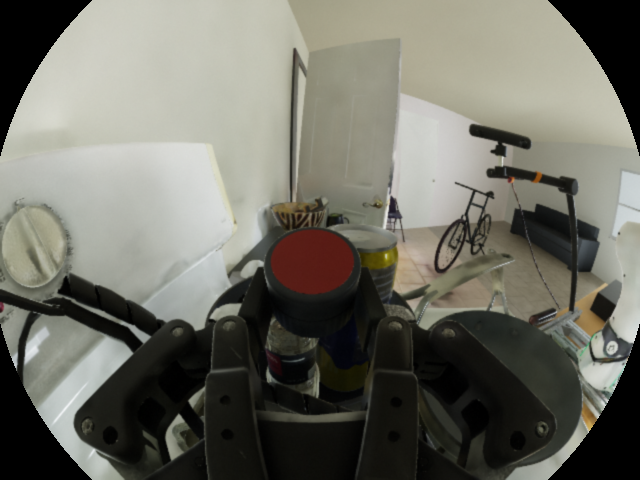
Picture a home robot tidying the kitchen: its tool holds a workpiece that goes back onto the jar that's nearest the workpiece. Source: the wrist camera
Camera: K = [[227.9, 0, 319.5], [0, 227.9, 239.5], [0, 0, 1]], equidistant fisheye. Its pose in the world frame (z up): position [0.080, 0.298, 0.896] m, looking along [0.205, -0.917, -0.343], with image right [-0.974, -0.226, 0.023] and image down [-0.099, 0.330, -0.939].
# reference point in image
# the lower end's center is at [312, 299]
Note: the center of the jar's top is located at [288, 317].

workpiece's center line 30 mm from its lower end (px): [312, 264]
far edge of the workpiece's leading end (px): [310, 266]
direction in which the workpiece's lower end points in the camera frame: [-0.02, 0.70, 0.72]
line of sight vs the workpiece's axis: 29 deg
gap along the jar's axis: 27.0 mm
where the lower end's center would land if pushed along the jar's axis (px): [312, 335]
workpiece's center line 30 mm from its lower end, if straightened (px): [313, 246]

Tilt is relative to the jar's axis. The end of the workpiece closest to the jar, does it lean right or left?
It leans right.

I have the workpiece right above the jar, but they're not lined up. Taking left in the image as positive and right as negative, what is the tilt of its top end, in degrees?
3°

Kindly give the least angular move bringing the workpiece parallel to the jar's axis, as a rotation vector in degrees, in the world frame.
[25, 6, 0]

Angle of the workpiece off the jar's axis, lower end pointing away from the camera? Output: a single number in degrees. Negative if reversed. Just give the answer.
25

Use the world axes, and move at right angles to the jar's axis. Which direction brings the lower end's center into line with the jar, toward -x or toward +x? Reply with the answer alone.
+x

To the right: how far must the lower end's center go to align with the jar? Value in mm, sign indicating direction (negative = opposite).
-14.4

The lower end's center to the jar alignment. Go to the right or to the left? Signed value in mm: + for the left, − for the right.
14.4

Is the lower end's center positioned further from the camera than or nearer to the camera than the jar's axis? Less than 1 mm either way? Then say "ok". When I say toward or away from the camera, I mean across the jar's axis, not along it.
nearer

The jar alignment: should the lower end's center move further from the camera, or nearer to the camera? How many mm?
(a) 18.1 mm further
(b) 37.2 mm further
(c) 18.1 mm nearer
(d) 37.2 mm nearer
a

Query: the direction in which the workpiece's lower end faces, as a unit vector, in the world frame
[0.09, -0.42, -0.90]
